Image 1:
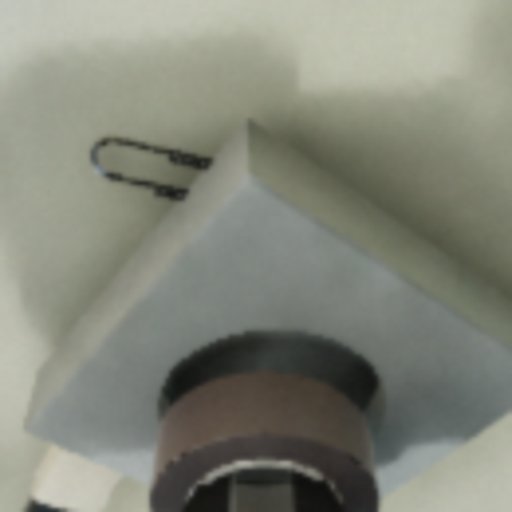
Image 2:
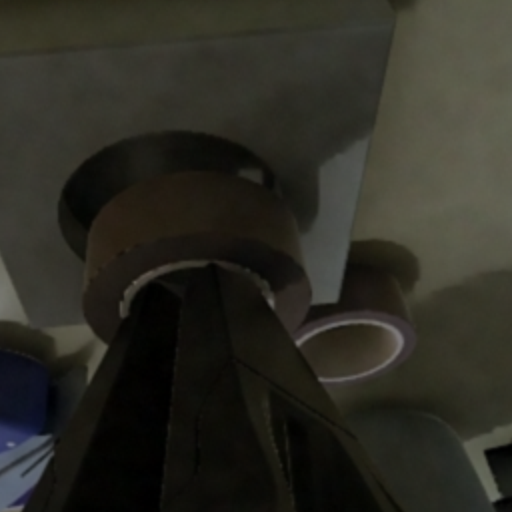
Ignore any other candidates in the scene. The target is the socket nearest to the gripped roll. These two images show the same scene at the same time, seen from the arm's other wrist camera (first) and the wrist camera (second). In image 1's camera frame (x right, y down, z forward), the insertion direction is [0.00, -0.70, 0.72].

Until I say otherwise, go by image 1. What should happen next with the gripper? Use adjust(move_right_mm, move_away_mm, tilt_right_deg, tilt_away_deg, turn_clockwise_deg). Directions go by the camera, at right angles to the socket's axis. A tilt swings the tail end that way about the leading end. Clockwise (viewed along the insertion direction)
adjust(1.8, -7.9, 1, 1, 0)

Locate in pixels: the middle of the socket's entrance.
(271,413)

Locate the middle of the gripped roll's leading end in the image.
(263,446)

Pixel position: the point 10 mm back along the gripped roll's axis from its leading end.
(264,488)

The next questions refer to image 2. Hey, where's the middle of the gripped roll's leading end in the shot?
(193,247)

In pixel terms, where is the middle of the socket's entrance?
(171,218)

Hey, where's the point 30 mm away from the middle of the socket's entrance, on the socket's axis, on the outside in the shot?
(180,359)

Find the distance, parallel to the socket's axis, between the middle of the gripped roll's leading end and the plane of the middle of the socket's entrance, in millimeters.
1 mm

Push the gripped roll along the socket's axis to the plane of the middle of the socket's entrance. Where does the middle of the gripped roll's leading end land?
(192,241)

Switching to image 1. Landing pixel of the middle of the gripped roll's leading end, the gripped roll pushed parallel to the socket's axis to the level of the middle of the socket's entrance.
(263,441)

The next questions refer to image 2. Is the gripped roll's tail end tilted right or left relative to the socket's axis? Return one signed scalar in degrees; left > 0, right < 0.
+1
